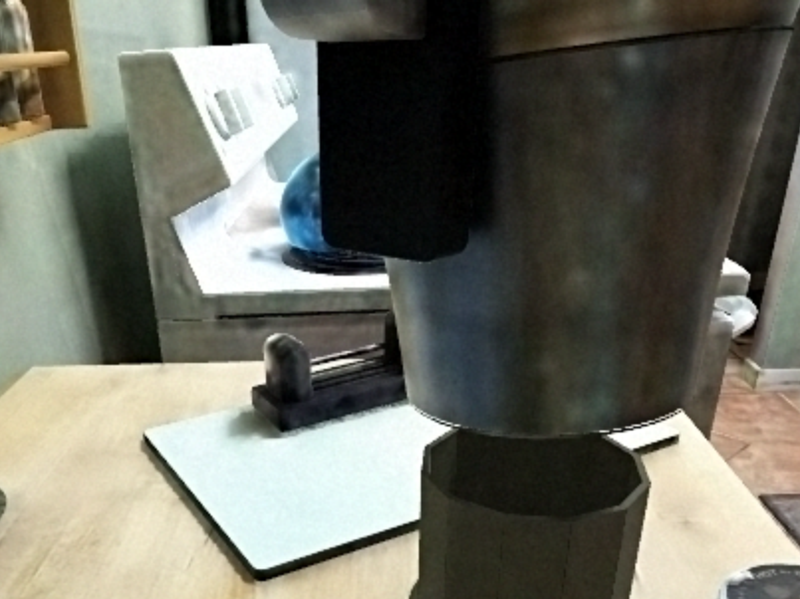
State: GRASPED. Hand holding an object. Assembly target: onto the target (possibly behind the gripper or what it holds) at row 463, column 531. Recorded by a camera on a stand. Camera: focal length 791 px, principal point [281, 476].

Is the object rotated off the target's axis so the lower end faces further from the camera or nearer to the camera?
nearer
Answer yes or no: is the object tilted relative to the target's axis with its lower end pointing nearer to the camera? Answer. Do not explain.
yes
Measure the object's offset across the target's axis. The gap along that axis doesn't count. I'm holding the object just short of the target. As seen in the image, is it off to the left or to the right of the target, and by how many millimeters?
To the right, 0.9 mm
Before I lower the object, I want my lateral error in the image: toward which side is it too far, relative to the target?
The right.
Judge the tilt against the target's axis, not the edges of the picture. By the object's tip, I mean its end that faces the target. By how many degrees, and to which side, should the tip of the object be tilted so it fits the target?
4.0° to the left
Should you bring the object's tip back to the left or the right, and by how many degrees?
The left, 4.0°
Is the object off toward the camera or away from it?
toward
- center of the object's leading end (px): [544, 388]
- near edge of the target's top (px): [524, 520]
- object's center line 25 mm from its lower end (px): [547, 244]
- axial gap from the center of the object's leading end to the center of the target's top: 1.82 cm
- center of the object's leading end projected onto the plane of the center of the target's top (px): [534, 477]
